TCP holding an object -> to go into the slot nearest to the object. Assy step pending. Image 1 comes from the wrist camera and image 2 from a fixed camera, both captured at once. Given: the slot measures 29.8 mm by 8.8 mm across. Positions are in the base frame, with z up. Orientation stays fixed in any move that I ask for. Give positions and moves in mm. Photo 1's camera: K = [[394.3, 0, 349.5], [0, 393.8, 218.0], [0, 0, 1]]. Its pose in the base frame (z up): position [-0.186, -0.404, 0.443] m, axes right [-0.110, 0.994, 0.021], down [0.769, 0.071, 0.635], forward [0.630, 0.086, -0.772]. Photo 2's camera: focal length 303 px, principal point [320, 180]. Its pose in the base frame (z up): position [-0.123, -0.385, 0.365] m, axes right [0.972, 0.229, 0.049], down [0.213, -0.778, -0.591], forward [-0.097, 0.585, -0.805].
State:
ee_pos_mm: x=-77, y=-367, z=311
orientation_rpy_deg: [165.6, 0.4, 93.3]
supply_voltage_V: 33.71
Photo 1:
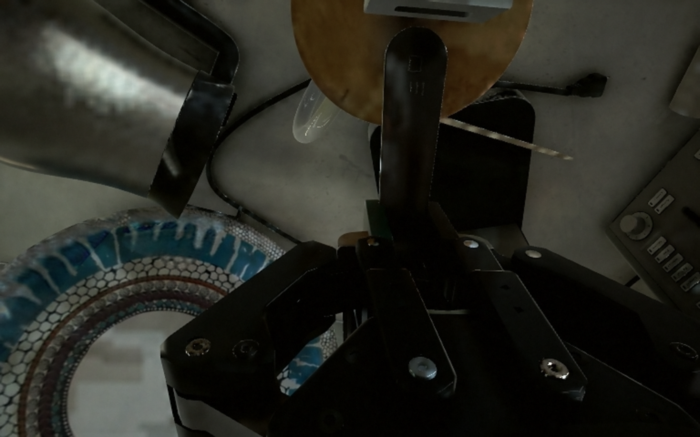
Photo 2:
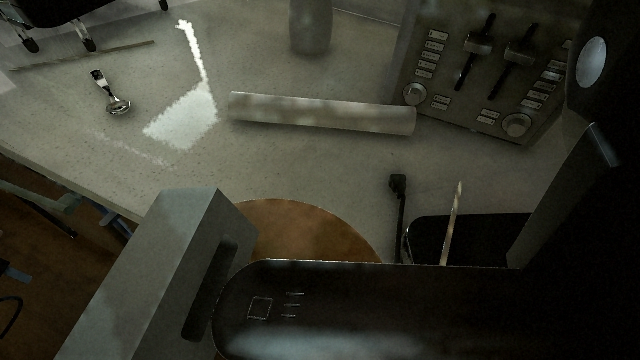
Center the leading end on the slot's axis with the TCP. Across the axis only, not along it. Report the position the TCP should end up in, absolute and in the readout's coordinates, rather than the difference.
x=-77, y=-362, z=310
